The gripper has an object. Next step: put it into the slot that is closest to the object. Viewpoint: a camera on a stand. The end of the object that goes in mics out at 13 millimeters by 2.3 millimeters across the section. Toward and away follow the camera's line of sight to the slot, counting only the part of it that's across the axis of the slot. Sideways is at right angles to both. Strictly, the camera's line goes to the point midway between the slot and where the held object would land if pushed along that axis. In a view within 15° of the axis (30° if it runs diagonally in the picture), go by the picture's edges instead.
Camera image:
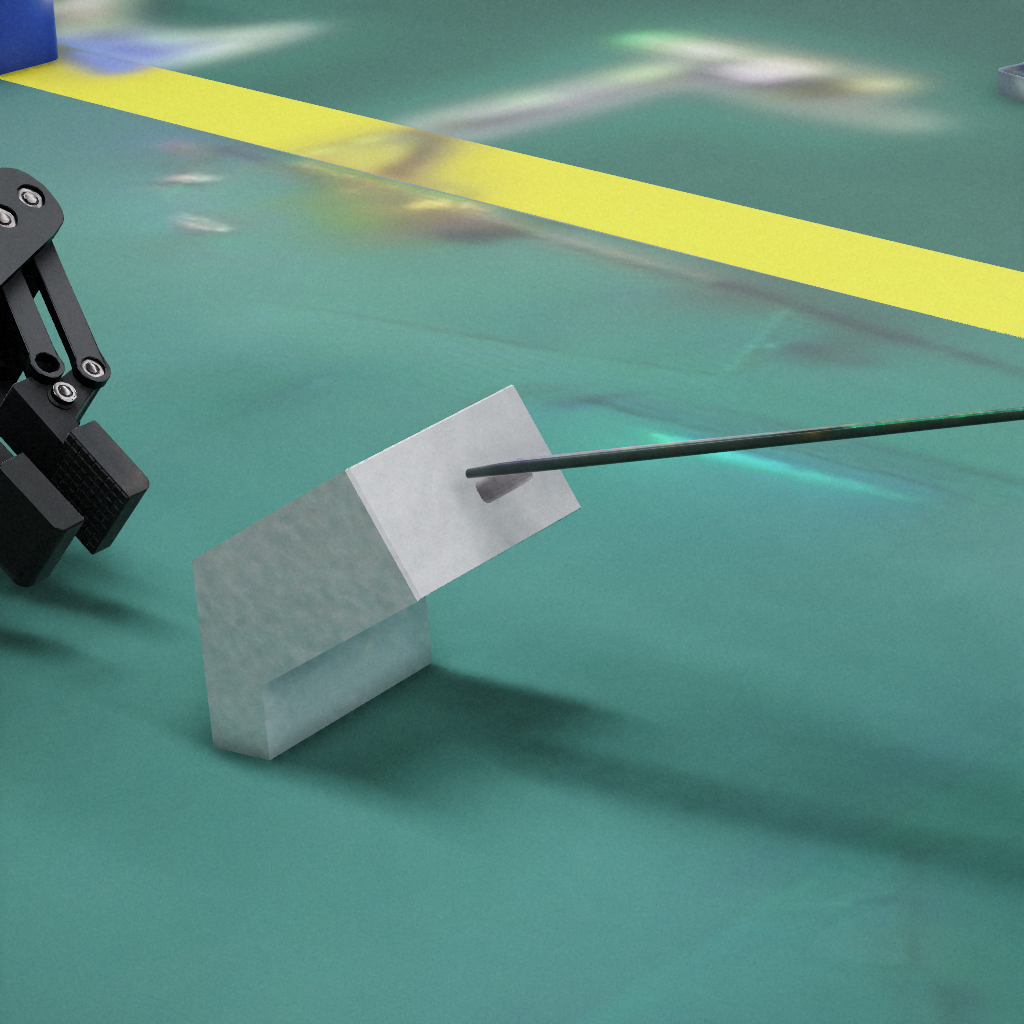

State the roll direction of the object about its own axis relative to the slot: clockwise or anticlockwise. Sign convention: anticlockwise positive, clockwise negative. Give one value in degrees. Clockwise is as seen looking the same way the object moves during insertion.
-12
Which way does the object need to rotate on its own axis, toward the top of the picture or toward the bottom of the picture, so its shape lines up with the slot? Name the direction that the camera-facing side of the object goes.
down
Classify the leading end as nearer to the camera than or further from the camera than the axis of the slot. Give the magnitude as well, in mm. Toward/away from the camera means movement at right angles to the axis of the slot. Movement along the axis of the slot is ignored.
9.8 mm nearer
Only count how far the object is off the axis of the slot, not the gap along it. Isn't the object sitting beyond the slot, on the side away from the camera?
No
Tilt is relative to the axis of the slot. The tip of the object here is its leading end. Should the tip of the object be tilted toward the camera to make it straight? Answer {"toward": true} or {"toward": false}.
{"toward": false}
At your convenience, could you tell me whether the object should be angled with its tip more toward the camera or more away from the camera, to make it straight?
Away
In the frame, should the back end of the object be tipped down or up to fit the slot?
up
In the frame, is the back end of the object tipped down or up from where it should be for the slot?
down
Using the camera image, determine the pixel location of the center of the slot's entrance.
[504, 480]
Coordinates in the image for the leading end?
[481, 471]
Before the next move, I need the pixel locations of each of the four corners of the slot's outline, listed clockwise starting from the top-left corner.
[472, 482], [523, 455], [535, 478], [485, 505]
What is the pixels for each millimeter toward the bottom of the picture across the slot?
5.7
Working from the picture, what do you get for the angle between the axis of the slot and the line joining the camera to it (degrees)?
49
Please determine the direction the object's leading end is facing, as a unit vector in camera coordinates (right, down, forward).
[-0.82, 0.08, 0.56]
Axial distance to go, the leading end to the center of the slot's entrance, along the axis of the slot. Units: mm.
5.1 mm
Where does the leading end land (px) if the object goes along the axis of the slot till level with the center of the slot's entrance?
[462, 481]
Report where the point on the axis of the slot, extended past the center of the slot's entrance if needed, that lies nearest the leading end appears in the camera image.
[523, 469]
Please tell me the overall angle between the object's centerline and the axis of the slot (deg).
20
